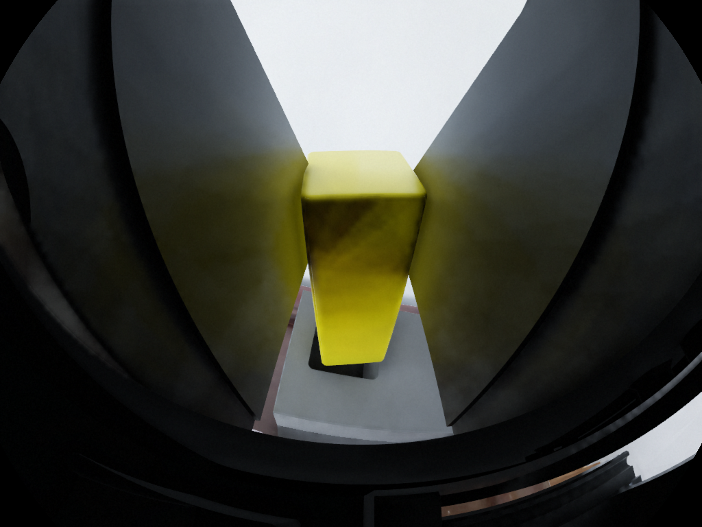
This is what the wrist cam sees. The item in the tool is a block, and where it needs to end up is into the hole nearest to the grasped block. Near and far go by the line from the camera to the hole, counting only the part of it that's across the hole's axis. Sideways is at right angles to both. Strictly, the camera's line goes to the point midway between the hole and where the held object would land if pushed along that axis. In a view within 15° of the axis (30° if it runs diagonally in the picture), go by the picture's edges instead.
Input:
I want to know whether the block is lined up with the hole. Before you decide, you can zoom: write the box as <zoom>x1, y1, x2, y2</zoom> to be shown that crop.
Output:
<zoom>260, 50, 620, 410</zoom>
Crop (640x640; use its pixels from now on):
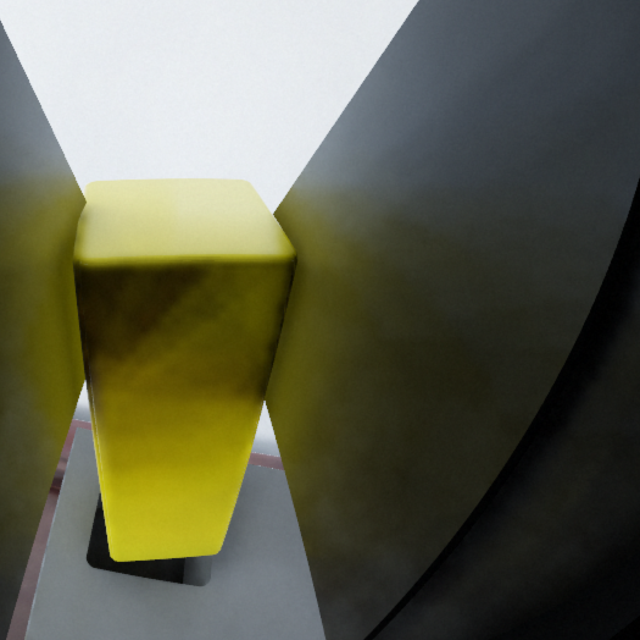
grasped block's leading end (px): (161, 511)
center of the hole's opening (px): (155, 520)
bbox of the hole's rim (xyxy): [84, 456, 216, 588]
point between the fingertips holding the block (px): (169, 277)
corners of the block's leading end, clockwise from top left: (106, 470), (206, 465), (222, 555), (110, 563)
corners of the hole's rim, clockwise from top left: (106, 456), (216, 479), (210, 588), (84, 565)
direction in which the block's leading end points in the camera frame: [-0.03, 0.71, 0.70]
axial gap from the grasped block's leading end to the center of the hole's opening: 6 mm
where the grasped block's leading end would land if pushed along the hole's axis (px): (157, 520)
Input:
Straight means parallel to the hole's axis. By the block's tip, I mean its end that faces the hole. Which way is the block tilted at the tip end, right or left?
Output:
Right
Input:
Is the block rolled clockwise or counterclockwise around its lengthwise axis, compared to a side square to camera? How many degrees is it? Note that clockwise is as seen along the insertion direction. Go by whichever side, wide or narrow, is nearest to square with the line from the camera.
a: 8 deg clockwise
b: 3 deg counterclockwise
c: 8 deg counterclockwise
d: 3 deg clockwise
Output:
c
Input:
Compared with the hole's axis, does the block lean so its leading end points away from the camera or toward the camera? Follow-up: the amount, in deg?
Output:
0 deg
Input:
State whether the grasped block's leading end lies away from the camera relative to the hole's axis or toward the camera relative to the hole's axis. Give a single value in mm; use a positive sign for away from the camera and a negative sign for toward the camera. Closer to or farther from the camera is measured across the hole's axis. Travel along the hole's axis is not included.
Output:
0
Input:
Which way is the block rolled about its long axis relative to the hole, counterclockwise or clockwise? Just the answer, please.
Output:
counterclockwise
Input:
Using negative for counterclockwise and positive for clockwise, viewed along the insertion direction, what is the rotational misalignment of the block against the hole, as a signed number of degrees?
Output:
-11°
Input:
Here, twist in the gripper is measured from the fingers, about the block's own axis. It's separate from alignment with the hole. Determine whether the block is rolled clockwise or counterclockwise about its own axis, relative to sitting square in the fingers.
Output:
counterclockwise
